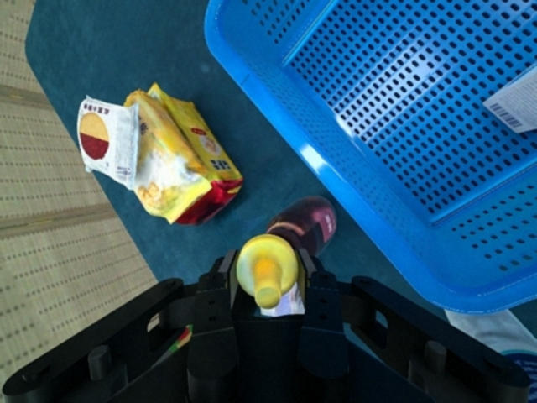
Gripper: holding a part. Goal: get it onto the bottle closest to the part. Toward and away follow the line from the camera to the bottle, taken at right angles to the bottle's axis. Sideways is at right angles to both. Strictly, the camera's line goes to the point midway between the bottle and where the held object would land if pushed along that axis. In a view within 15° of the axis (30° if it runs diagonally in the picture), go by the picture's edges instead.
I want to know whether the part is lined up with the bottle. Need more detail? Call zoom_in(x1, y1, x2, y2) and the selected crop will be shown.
zoom_in(190, 190, 340, 340)
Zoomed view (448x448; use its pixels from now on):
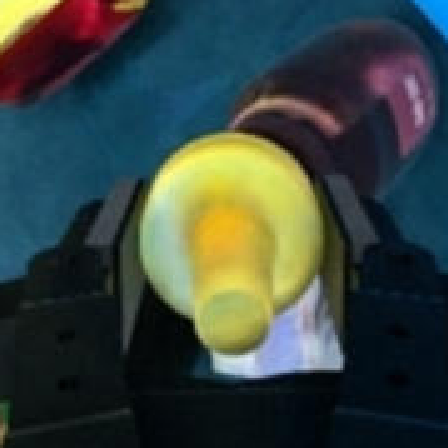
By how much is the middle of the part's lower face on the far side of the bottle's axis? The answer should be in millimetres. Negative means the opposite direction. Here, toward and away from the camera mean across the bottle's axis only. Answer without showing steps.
0.3
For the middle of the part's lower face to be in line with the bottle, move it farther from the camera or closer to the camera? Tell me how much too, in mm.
Closer, 0.3 mm
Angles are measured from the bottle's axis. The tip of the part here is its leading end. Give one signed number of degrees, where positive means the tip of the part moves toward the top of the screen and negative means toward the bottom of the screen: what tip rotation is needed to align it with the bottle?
-18
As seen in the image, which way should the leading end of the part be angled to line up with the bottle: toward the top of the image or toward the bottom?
bottom
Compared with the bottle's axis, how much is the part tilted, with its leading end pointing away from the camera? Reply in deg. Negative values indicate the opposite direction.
19
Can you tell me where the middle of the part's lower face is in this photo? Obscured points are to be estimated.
(231, 215)
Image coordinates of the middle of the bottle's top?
(261, 188)
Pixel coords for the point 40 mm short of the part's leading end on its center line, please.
(233, 309)
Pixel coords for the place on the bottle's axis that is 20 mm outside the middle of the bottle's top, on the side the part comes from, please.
(228, 219)
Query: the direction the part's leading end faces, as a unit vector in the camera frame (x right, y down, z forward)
[-0.01, -0.14, 0.99]
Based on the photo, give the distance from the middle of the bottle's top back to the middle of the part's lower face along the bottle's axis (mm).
17.6 mm
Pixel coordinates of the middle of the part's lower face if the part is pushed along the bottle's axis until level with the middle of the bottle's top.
(260, 188)
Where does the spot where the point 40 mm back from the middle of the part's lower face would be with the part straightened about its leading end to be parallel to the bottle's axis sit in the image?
(137, 300)
